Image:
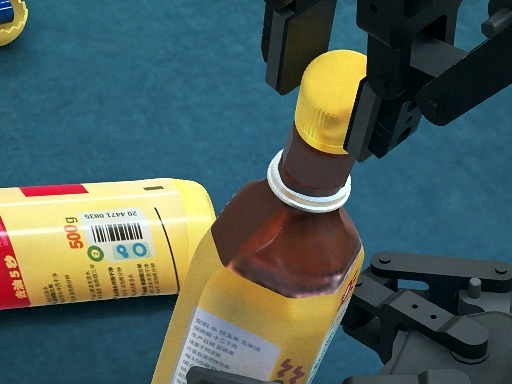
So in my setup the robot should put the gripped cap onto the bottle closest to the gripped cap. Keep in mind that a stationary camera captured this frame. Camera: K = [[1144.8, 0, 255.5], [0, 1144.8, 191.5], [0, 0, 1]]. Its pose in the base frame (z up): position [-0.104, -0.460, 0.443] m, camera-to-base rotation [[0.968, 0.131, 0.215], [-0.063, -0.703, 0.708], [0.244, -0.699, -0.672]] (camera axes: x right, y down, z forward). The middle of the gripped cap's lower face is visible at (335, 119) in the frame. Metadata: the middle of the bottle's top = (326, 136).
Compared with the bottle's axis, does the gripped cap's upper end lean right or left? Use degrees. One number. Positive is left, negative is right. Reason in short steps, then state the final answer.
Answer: Leading end at (335, 119)
10 mm back along its center line: (340, 100)
If it were straight, that would be at (344, 96)
The difference has a component of 3.1 px left
At about 3.05 px/mm, that's 3.1 / 3.05 = 1.0 mm
Its upper end leans asin(1.0 / 10) = 6° that way, so its leading end points right
=> 6

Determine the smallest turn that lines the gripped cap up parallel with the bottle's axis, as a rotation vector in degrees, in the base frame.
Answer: [-11, 10, 0]

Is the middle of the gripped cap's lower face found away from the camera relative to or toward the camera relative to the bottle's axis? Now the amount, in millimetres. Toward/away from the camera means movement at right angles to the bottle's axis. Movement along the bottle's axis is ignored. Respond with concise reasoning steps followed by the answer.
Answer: Leading end at (335, 119), bottle at (326, 136)
Gap along the axis ≈ 6.7 mm
Pushed straight on, it lands at (330, 133)
Its miss has a component of 4.3 px away from the camera
Scale that way ≈ 1.84 px/mm
Offset = 4.3 / 1.84 = 2.3 mm
=> 2.3 mm away

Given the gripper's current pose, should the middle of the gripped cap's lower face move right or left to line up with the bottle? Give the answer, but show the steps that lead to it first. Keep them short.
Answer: Leading end at (335, 119), bottle at (326, 136)
Gap along the axis ≈ 6.7 mm
Pushed straight on, it lands at (330, 133)
Its miss has a component of 2.6 px right
Scale that way ≈ 2.96 px/mm
Offset = 2.6 / 2.96 = 0.9 mm
=> left

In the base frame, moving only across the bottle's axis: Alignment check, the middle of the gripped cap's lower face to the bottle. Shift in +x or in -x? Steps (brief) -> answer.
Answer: Move right ≈ -0.9 mm, along [0.94, -0.34, 0.00]
Move away from the camera ≈ -2.3 mm, along [0.34, 0.94, 0.00]
x: -0.9 × 0.94 + -2.3 × 0.34 = -1.6 mm
=> -x

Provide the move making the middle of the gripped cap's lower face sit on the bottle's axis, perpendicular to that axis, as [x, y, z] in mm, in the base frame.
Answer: [-1.6, -1.9, 0.0]

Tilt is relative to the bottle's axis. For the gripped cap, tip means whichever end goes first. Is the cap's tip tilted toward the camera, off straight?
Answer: No.
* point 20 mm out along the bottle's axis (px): (343, 91)
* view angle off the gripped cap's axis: 39°
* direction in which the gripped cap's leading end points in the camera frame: [-0.08, 0.57, 0.82]
